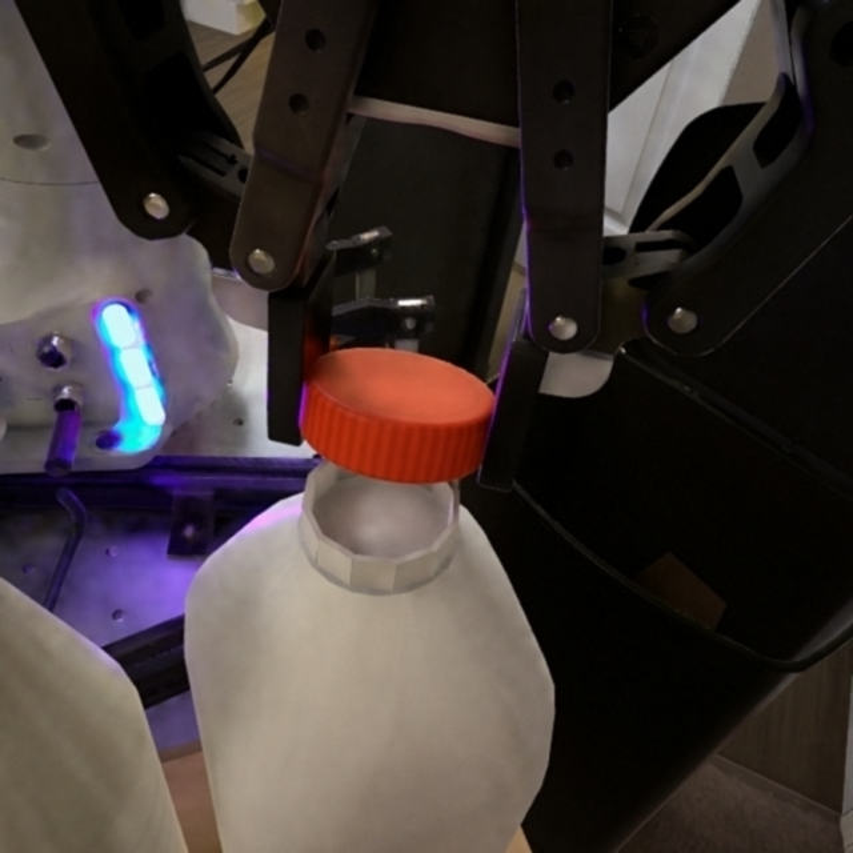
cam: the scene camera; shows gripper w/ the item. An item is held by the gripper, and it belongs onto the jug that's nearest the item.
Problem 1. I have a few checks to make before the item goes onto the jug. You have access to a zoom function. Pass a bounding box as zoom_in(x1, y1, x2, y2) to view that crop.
zoom_in(240, 340, 590, 690)
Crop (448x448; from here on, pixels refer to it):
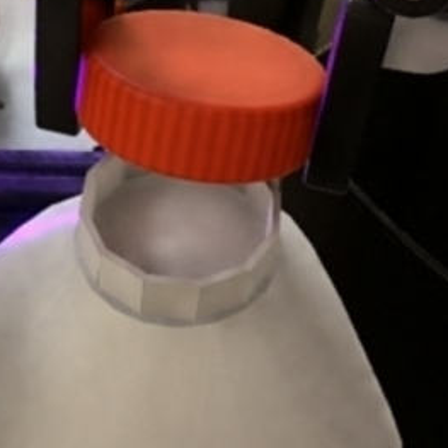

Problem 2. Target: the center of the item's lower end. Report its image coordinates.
(195, 126)

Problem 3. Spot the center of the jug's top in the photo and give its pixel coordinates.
(181, 201)

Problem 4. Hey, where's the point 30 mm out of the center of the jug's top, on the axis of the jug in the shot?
(196, 70)

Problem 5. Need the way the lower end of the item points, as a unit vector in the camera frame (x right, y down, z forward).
[-0.18, 0.89, 0.42]

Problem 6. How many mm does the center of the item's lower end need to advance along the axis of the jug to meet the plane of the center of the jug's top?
11 mm

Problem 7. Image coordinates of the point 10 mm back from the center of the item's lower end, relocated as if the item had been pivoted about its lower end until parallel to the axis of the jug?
(201, 82)

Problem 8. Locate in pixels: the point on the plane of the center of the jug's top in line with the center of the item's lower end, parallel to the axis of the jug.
(190, 172)

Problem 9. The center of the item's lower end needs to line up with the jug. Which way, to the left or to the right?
Left

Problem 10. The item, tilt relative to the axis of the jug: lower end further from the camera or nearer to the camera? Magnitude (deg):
19 degrees nearer

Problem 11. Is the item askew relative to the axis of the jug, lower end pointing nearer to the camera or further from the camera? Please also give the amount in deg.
19 degrees nearer

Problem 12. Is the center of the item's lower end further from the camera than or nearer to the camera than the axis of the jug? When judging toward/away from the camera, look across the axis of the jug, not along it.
Further
